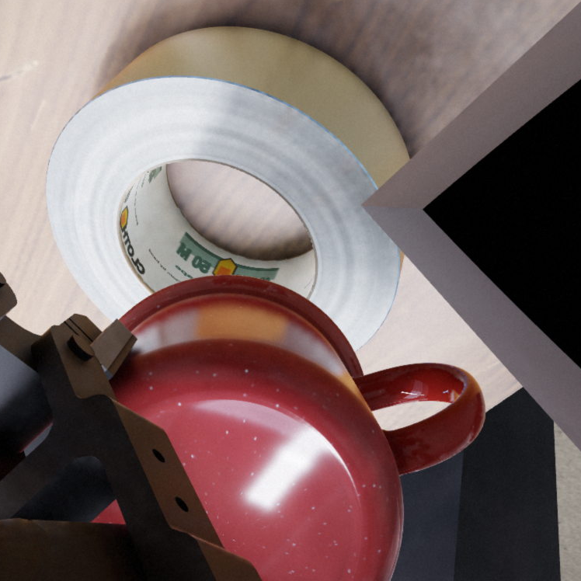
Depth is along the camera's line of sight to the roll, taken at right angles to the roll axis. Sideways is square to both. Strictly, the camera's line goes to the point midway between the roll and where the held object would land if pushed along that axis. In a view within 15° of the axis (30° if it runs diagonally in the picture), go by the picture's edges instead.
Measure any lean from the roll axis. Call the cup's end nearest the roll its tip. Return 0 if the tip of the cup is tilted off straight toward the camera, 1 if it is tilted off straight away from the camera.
1
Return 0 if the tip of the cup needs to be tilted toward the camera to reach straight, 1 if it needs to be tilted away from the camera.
0
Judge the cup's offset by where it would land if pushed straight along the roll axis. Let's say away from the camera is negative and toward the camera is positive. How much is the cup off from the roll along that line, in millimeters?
-2 mm
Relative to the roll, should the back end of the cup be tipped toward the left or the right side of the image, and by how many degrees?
Toward the left side, 3 degrees
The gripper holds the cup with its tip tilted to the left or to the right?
The tip is tilted to the left.
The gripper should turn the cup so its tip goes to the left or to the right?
So the tip goes to the right.
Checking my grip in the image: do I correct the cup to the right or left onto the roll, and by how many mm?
Left, 29 mm
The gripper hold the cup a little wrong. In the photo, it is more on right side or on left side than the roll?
Right side
